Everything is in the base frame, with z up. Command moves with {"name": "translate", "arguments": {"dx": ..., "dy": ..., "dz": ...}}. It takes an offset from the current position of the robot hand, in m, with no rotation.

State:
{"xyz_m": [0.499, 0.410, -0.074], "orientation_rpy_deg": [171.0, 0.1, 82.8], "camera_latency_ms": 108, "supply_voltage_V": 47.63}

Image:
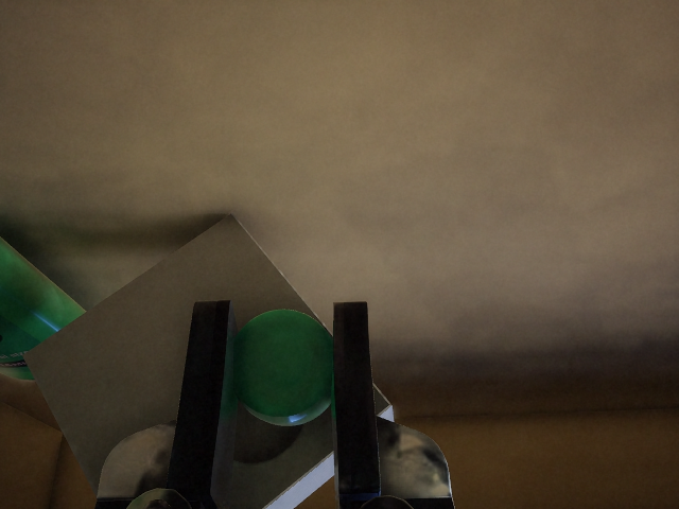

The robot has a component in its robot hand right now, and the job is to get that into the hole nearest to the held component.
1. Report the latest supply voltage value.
47.63 V

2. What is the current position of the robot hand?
[0.499, 0.410, -0.074]
